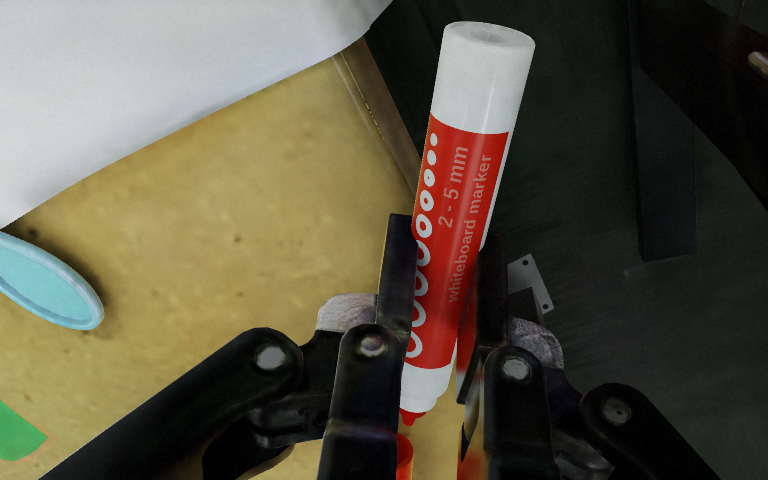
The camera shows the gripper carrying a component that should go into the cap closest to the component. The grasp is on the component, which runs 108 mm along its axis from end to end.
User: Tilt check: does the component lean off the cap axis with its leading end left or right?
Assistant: Left

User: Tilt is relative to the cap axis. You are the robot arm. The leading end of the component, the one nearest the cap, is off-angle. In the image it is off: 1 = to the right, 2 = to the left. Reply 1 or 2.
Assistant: 2

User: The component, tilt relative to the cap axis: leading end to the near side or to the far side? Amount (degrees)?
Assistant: Far side, 2°

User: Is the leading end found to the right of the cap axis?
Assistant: Yes

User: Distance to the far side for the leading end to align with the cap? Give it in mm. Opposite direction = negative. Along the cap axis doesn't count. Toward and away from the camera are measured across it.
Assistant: 6.5

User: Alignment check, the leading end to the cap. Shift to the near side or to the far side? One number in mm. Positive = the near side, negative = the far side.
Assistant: -6.5

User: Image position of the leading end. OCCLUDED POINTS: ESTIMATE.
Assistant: (408, 421)

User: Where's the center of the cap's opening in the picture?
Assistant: (386, 448)

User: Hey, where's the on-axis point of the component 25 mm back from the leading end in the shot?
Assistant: (422, 353)

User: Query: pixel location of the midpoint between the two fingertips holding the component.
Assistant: (441, 251)

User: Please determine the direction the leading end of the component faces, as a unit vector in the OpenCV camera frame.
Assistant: [-0.13, 0.85, 0.51]

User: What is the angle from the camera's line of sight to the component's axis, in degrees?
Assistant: 45°

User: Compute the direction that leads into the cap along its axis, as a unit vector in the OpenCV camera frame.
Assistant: [-0.07, 0.87, 0.48]

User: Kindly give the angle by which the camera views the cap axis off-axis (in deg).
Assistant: 44°

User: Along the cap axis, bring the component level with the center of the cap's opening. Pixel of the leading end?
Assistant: (402, 467)

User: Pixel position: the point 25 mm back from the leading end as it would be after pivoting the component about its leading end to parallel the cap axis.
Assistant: (416, 350)
